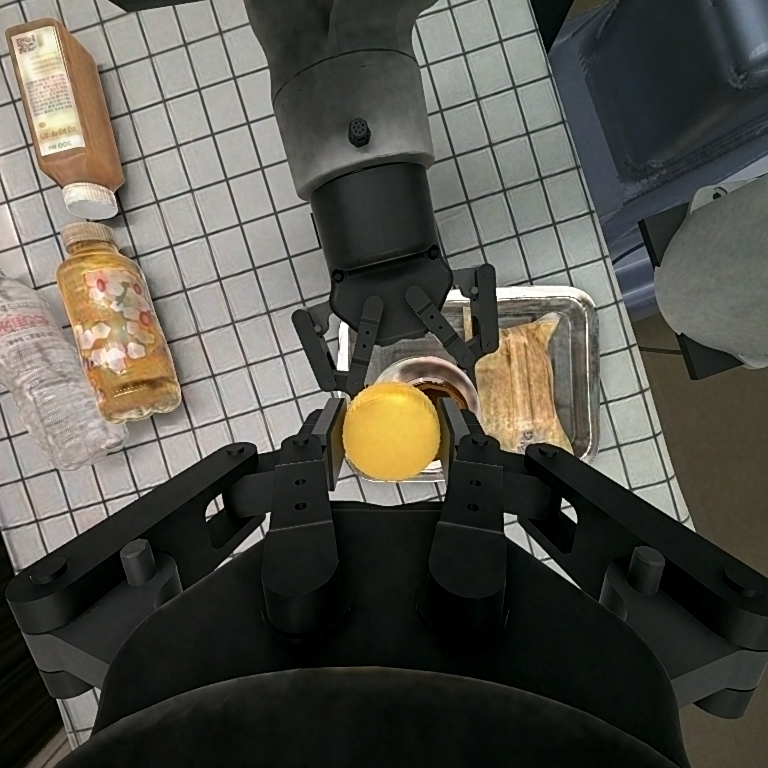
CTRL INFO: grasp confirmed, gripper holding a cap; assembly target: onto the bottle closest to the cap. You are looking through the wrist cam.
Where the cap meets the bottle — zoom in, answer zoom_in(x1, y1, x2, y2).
zoom_in(250, 270, 540, 560)
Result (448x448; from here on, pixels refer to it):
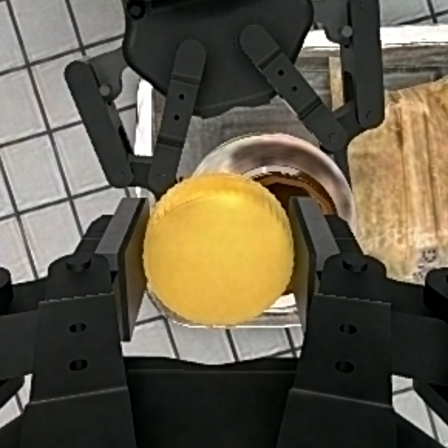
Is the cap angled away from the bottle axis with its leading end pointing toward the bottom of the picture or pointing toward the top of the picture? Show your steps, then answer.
Leading end at (218, 239)
10 mm back along its center line: (218, 256)
If it were straight, that would be at (218, 245)
The difference has a component of 11.9 px toward the bottom of the picture
At about 3.86 px/mm, that's 11.9 / 3.86 = 3.1 mm
Its rear end leans asin(3.1 / 10) = 18° that way, so its leading end points toward the top of the picture
=> up
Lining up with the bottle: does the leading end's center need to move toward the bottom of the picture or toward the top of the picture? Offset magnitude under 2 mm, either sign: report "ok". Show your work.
Leading end at (218, 239), bottle at (279, 236)
Gap along the axis ≈ 6.7 mm
Pushed straight on, it lands at (218, 236)
Its miss has a component of 0.5 px toward the top of the picture
Scale that way ≈ 3.48 px/mm
Offset = 0.5 / 3.48 = 0.1 mm
=> ok
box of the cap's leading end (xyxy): [146, 171, 290, 302]
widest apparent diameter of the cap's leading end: 145 px
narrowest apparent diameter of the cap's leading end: 130 px
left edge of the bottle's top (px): (219, 236)
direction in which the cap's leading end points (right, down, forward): [0.03, -0.34, 0.94]
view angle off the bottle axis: 10°
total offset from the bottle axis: 17.4 mm
